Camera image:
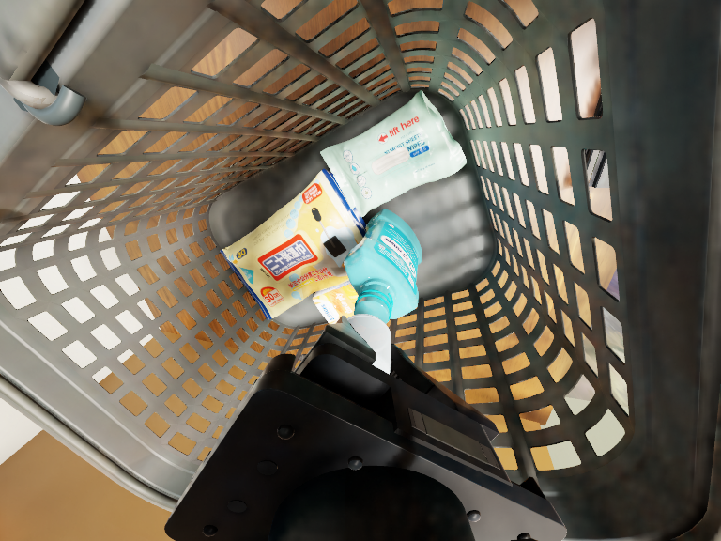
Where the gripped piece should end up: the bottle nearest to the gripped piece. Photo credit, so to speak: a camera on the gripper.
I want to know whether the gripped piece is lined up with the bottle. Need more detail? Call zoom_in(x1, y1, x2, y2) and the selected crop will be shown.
zoom_in(310, 270, 410, 370)
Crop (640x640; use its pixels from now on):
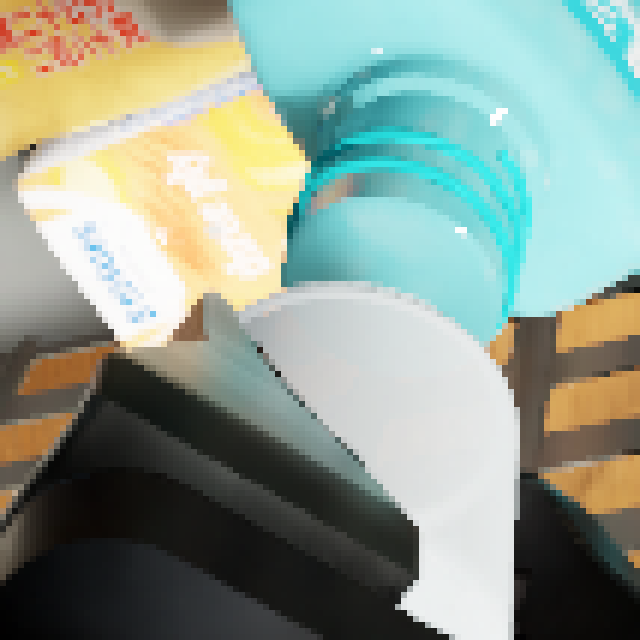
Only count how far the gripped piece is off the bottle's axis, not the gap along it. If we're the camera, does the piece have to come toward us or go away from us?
away from us
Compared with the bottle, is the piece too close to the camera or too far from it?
Too close
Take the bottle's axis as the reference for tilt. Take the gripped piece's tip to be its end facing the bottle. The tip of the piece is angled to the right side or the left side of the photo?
It is angled to the left side.
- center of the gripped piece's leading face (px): (348, 397)
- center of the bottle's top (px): (388, 295)
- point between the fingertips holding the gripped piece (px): (332, 434)
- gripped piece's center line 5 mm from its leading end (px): (343, 432)
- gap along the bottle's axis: 23.8 mm
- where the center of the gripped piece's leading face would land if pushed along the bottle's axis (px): (394, 257)
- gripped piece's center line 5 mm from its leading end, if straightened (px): (337, 431)
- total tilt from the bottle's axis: 8 deg
